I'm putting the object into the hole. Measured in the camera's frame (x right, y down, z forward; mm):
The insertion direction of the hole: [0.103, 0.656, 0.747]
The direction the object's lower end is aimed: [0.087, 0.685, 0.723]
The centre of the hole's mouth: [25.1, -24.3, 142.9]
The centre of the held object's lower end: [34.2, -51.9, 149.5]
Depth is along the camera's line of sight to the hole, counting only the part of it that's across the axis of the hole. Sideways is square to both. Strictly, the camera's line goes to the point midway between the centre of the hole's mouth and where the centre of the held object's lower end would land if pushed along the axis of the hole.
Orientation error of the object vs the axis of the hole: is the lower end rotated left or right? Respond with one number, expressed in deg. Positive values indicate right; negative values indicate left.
-1
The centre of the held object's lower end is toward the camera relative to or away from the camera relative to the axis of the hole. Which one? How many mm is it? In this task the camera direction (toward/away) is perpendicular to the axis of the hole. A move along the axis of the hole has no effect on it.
26.5 mm away
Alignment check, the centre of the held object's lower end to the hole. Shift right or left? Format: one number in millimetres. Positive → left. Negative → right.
+6.2
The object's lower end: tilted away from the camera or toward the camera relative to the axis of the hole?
toward
